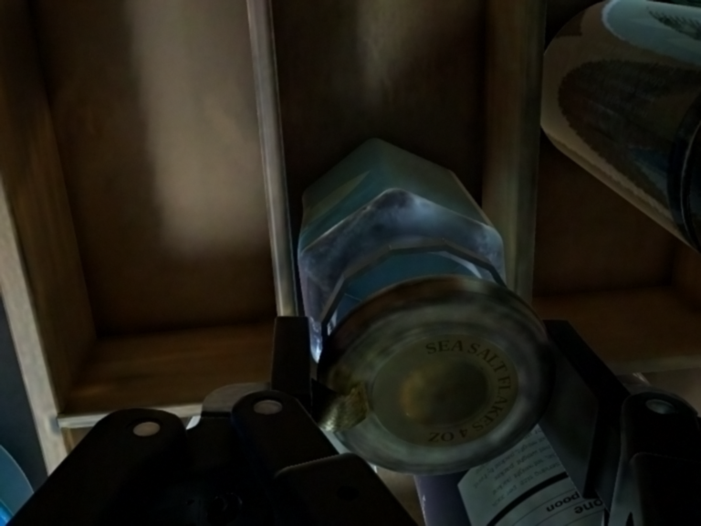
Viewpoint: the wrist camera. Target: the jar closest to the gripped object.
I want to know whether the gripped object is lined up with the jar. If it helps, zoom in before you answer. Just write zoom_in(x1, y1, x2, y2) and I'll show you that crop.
zoom_in(200, 166, 560, 526)
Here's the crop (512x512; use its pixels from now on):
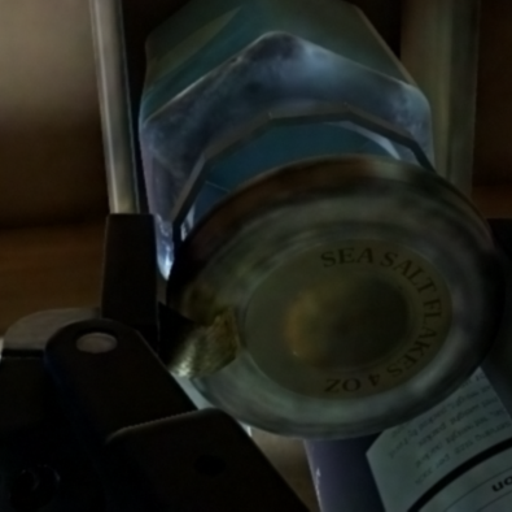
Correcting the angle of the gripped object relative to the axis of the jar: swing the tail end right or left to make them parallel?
right
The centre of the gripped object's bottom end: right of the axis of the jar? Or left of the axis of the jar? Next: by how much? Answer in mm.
0.1 mm right
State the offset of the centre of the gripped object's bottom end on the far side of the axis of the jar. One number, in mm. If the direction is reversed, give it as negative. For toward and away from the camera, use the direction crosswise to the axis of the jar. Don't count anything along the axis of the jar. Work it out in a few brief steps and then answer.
Leading end at (332, 293), jar at (314, 245)
Gap along the axis ≈ 6.1 mm
Pushed straight on, it lands at (325, 273)
Its miss has a component of 30.0 px farther from the camera
Scale that way ≈ 5.65 px/mm
Offset = 30.0 / 5.65 = 5.3 mm
Answer: 5.3
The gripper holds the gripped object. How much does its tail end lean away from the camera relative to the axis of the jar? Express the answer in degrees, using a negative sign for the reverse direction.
8
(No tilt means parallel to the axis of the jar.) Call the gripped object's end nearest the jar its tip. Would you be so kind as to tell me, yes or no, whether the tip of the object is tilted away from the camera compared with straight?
No
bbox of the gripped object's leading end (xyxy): [165, 151, 497, 414]
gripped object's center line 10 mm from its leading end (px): (344, 339)
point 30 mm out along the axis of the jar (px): (355, 357)
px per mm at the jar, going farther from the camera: 5.7
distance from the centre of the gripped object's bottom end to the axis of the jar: 5.3 mm
